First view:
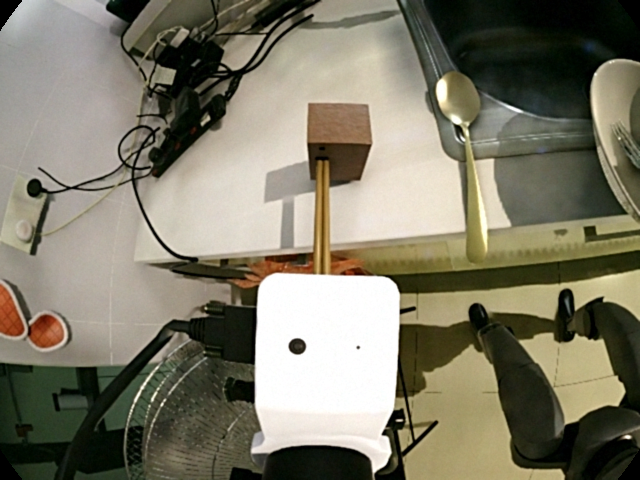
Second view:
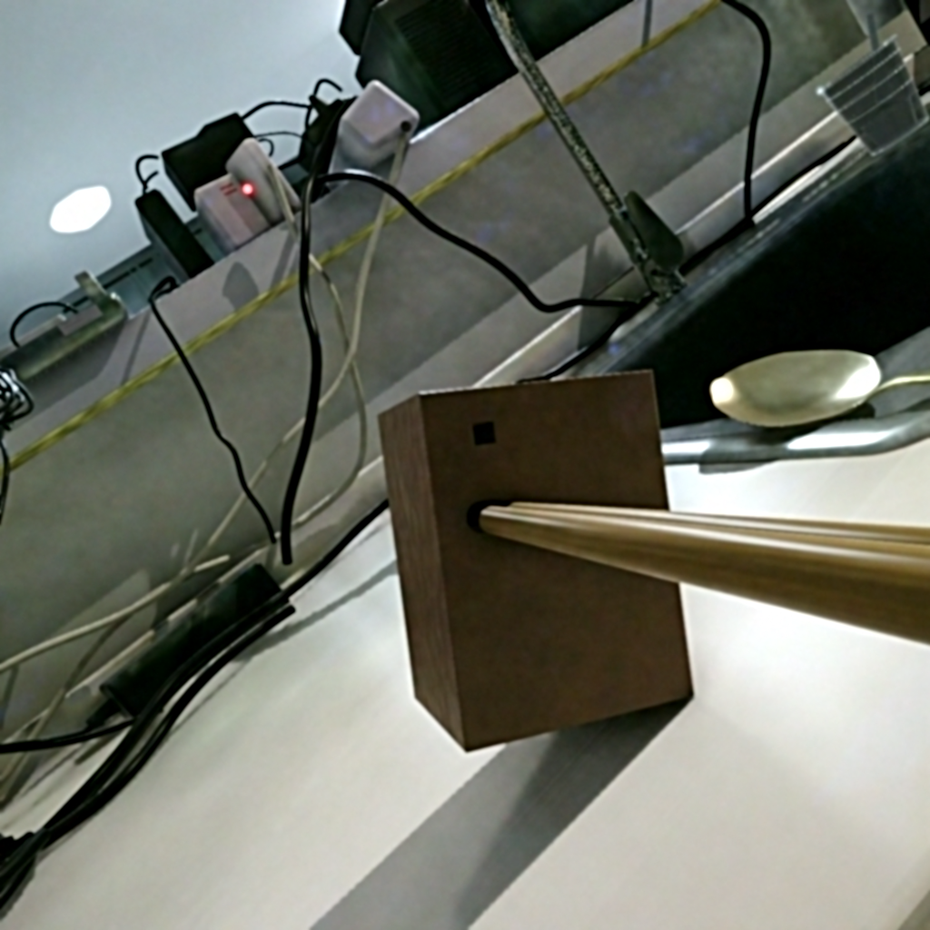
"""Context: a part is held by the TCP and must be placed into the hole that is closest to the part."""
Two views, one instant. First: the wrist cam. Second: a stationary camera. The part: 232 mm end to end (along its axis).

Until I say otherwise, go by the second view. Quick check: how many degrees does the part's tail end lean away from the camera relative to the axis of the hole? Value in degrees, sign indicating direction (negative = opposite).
0

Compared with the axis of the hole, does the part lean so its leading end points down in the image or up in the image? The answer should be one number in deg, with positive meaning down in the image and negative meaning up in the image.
-1

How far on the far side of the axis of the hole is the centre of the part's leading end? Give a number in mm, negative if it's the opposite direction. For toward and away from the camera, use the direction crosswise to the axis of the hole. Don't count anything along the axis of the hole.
1
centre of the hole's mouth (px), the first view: (321, 158)
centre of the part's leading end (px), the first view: (322, 161)
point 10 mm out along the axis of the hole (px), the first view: (321, 168)
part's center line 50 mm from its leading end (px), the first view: (322, 216)
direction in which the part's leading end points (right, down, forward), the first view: [0.01, -0.98, 0.19]
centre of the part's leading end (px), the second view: (503, 517)
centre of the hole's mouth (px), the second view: (494, 515)
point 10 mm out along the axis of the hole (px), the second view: (513, 516)
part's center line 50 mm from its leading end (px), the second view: (633, 537)
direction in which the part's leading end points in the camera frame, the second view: [-0.30, 0.02, 0.95]
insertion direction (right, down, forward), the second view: [-0.30, 0.04, 0.95]
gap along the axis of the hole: 3 mm
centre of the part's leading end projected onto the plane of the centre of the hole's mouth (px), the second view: (498, 517)
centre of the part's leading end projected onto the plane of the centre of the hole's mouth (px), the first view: (322, 158)

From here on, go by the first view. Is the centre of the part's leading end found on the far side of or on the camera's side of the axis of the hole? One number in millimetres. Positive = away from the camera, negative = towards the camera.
1

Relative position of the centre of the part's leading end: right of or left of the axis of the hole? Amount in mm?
right, 1 mm
